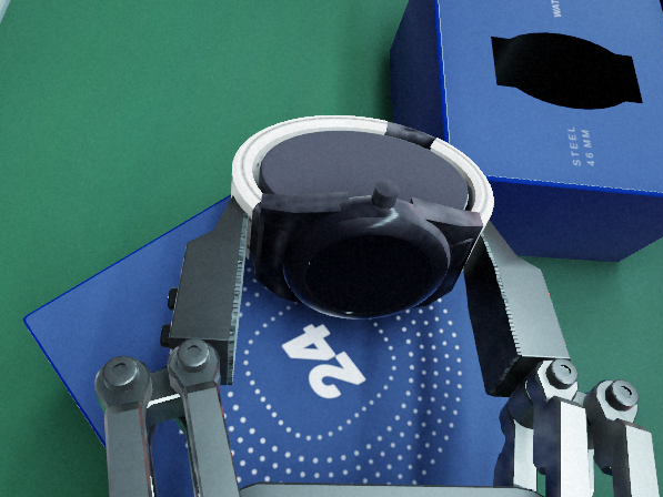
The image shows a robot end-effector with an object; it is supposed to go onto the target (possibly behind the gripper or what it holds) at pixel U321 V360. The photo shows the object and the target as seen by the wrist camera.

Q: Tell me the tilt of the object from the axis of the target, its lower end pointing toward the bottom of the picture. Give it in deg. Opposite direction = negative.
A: +20

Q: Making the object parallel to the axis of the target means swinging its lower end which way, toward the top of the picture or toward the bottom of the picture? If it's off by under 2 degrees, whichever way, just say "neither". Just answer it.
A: up

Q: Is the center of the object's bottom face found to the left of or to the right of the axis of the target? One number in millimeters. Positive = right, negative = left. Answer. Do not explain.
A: +6

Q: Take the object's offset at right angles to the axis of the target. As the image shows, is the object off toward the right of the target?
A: Yes

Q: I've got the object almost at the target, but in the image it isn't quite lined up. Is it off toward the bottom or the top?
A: top

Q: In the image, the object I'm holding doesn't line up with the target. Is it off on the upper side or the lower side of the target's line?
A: upper
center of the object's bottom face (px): (351, 310)
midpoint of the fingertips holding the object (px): (358, 185)
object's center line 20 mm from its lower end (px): (365, 266)
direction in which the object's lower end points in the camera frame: [-0.18, 0.68, 0.71]

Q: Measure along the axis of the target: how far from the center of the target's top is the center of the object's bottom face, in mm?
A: Can't tell exactly from nearly end-on: roughly 13 to 32 mm. A side view would settle it.
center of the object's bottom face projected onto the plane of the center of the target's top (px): (340, 326)
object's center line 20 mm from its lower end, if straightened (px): (366, 290)
